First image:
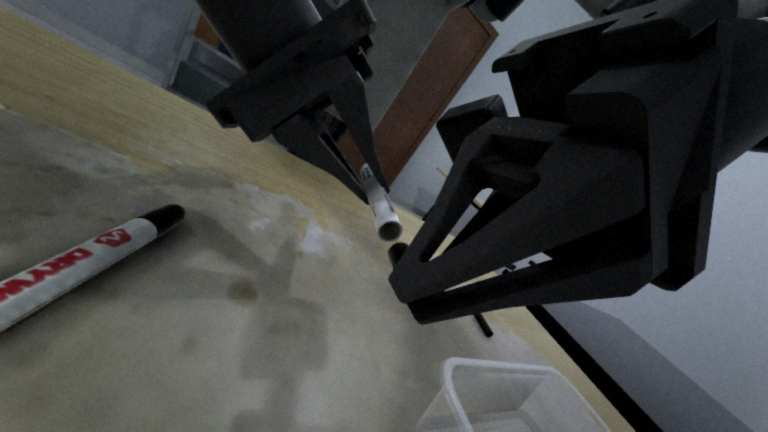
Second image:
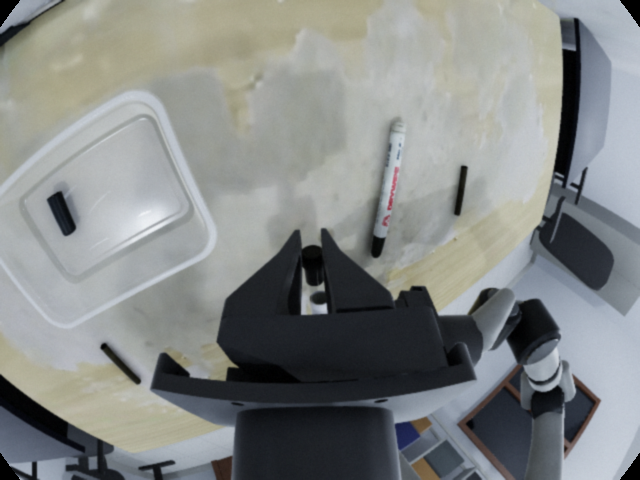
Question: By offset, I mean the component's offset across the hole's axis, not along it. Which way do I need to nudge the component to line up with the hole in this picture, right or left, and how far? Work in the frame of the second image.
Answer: Right, 2.1 mm
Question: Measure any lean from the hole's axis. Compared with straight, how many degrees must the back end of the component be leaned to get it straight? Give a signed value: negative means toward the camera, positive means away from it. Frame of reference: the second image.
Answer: +3°
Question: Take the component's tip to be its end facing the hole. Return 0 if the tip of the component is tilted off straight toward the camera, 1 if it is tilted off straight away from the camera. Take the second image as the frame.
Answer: 1
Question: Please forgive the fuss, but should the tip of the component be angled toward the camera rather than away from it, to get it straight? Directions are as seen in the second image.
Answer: Yes
